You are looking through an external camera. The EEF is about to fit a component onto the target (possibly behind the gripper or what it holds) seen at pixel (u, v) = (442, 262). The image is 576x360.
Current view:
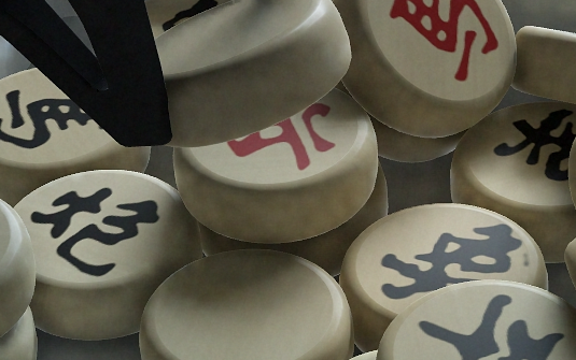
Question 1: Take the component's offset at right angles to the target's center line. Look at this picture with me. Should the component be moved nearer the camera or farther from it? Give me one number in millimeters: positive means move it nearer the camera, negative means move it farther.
+4 mm
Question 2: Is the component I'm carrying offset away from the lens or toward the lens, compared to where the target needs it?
It's offset away from the lens.
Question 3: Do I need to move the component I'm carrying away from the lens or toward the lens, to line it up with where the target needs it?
I need to move it toward the lens.
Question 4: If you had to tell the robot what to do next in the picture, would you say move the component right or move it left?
I'd say move it right.
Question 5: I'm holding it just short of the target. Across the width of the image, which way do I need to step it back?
To the right.
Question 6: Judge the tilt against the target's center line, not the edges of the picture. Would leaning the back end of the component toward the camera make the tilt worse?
No
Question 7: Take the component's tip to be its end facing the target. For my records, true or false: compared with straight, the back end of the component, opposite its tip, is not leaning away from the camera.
False
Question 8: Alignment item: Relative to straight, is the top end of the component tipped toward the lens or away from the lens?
The top end is tipped 17° away from the lens.
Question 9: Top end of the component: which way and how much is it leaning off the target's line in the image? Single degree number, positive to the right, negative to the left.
-17°
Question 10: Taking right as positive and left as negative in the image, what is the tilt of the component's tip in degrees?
17°
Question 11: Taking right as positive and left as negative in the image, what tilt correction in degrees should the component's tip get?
-17°
